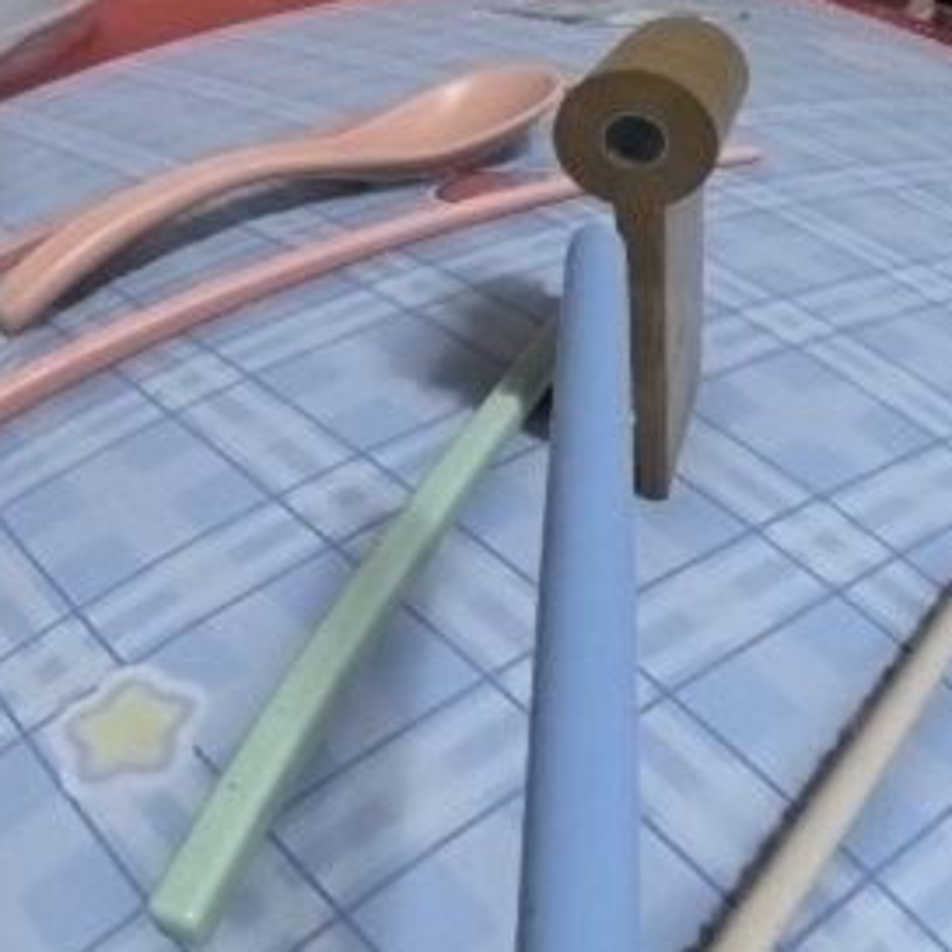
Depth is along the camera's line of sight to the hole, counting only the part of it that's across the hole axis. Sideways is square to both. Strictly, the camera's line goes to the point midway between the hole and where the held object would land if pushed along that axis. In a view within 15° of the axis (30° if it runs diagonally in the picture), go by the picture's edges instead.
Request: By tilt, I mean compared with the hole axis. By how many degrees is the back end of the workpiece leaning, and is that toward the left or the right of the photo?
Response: 11°, toward the right.
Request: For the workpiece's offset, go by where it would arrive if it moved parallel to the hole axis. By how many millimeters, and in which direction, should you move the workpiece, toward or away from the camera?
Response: 3.2 mm away from the camera
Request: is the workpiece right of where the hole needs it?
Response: yes
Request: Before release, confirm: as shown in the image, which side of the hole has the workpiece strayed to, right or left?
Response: Right
